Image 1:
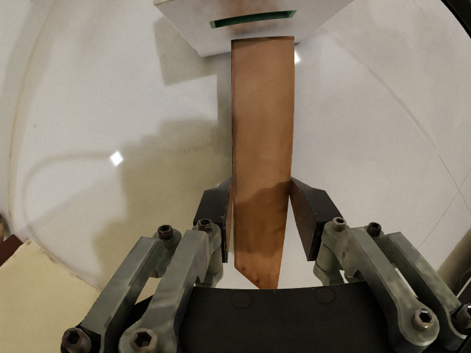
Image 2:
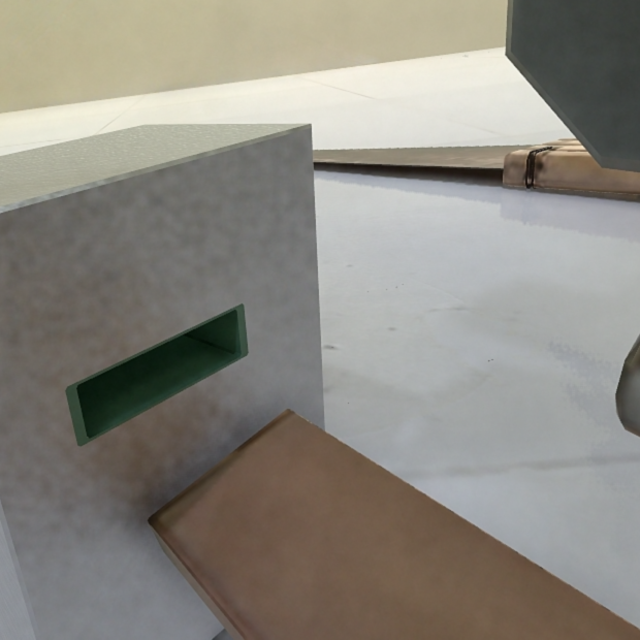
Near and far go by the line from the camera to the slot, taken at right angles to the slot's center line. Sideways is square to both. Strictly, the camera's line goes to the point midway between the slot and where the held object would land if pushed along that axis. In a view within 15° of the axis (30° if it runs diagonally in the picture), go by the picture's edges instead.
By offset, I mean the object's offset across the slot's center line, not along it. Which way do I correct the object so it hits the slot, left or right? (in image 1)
left
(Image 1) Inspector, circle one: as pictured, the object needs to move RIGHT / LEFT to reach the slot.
Left
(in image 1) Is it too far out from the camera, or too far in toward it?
Too far out from the camera, 24 mm.
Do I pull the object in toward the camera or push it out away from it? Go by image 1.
Pull it in toward the camera, 24 mm.
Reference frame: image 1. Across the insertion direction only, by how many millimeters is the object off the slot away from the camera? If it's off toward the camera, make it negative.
+24 mm
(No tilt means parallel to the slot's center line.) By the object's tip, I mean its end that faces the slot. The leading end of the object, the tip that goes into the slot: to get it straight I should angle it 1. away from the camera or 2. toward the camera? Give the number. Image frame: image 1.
2
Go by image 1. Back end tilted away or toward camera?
toward
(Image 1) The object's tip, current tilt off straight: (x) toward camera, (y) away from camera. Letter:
y
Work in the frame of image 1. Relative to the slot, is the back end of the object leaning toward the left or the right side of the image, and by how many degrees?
Toward the left side, 10 degrees
